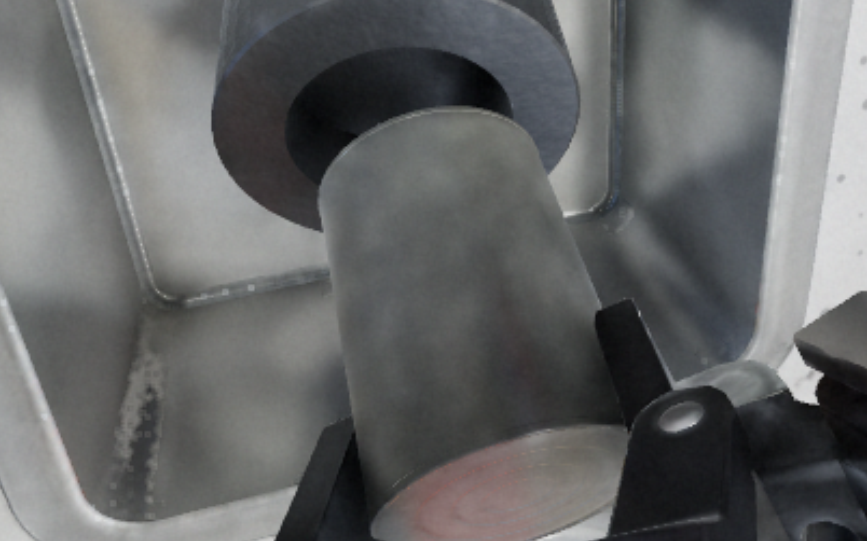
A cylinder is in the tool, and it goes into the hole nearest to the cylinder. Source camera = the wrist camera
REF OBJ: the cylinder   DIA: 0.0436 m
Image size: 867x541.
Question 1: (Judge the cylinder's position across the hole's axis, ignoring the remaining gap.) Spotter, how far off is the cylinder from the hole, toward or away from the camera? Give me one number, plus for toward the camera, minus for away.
-2 mm
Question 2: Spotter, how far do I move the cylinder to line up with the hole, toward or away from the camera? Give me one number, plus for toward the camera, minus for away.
+2 mm
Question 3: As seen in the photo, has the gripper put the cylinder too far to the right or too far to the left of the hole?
It has put it too far to the right.
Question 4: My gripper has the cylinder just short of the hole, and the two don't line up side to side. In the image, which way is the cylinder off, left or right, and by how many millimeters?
Right, 5 mm
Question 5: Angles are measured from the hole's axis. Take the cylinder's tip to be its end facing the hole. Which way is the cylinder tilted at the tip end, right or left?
Left
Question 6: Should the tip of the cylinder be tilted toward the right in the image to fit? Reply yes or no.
yes
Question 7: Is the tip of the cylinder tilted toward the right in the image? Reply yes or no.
no
